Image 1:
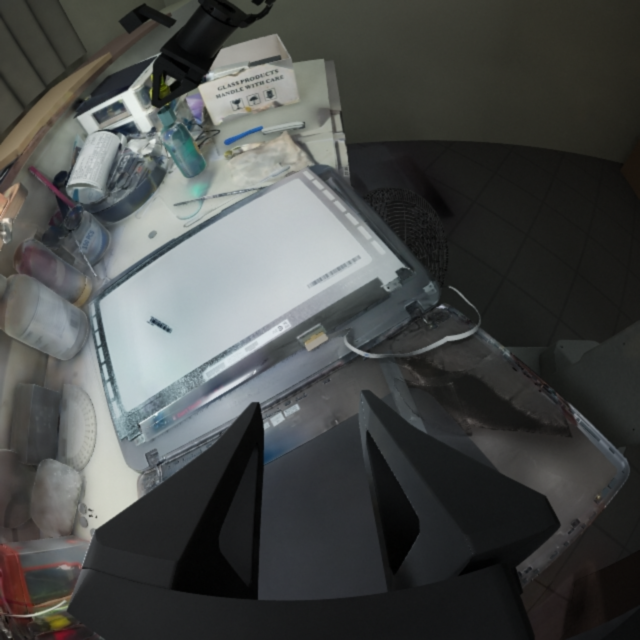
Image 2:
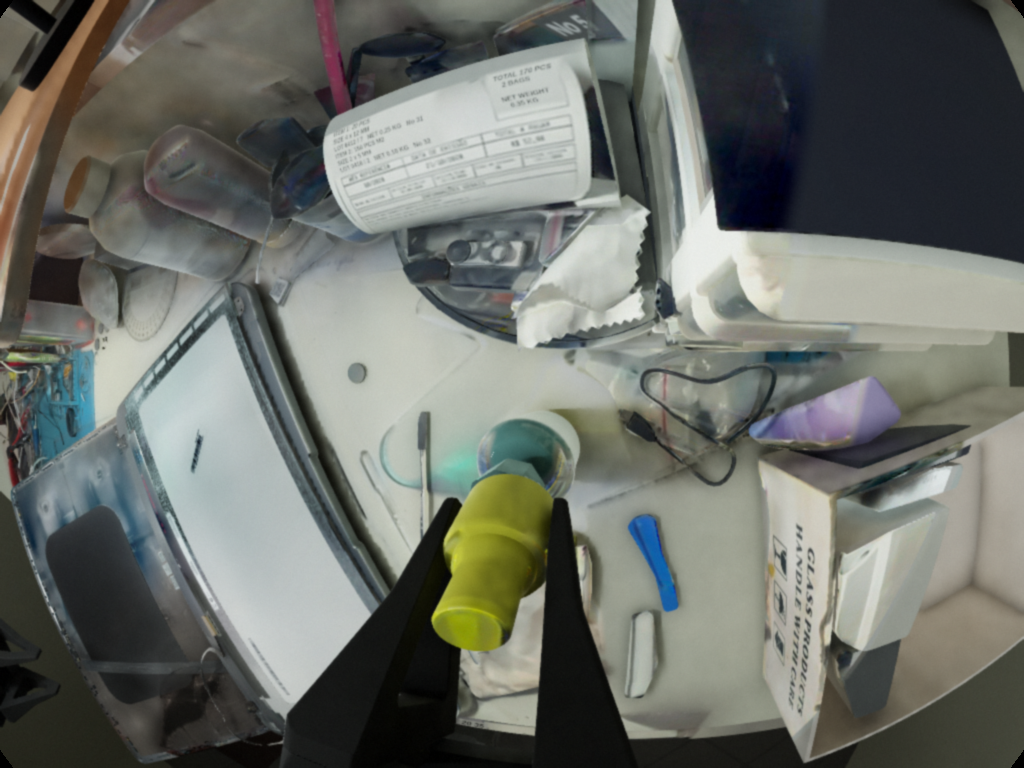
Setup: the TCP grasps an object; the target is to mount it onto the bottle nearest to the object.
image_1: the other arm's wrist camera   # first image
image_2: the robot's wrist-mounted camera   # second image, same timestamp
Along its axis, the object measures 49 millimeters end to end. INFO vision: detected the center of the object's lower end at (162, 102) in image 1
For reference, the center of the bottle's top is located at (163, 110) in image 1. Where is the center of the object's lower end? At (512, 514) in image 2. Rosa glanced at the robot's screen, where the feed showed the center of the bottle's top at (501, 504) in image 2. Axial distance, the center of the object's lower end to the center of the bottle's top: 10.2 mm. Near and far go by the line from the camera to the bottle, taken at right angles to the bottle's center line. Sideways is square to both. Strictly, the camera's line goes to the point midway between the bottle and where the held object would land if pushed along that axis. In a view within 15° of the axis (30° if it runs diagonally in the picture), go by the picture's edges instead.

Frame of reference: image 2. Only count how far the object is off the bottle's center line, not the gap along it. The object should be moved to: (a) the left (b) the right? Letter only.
a

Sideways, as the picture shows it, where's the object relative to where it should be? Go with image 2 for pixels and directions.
Too far right

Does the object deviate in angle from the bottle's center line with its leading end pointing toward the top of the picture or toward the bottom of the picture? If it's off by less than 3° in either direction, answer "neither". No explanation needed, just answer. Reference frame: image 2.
Up
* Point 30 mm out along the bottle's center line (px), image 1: (155, 94)
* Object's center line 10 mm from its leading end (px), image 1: (161, 97)
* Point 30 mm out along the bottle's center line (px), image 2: (477, 535)
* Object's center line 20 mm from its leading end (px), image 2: (498, 553)
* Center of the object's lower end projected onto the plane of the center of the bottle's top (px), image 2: (518, 505)
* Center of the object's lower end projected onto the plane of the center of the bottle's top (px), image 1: (164, 108)

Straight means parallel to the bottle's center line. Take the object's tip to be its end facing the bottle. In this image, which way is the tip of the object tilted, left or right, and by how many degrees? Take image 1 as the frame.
Left, 13 degrees

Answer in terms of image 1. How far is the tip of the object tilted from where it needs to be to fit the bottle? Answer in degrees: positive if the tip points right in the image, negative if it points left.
-13°

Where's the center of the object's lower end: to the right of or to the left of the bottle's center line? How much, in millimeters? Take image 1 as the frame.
Right, 2.6 mm
